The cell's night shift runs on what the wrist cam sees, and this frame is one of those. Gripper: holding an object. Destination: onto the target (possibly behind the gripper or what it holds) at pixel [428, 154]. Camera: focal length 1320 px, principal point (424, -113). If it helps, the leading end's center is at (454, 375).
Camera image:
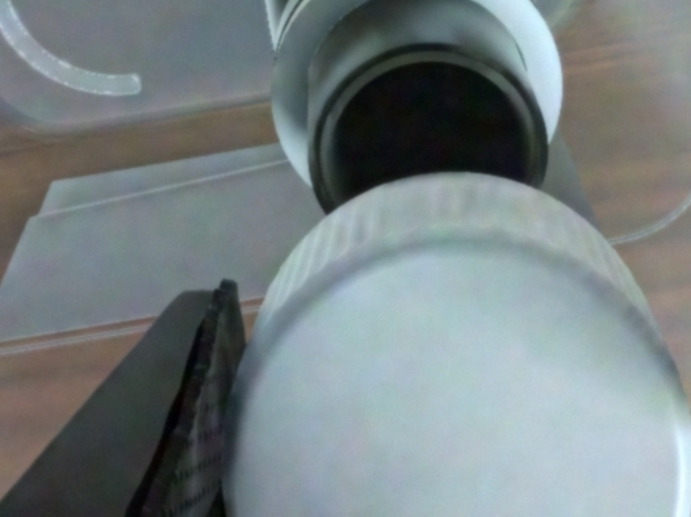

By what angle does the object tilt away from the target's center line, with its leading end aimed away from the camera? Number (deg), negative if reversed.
14

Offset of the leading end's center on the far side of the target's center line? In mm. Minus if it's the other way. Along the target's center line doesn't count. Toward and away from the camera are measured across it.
5.8

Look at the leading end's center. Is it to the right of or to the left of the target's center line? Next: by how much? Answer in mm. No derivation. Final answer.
1.0 mm left

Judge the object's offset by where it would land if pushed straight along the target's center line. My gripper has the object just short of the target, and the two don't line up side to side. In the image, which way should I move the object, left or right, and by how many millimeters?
Right, 1.0 mm

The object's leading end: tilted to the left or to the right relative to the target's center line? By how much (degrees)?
2 degrees right

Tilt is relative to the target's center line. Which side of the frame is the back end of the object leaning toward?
Left
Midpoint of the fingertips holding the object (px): (463, 365)
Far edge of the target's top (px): (447, 264)
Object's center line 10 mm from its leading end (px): (456, 430)
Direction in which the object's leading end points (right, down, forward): [0.01, 0.01, 1.00]

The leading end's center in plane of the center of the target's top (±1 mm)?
No
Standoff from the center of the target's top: 25.6 mm
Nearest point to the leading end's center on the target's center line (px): (455, 302)
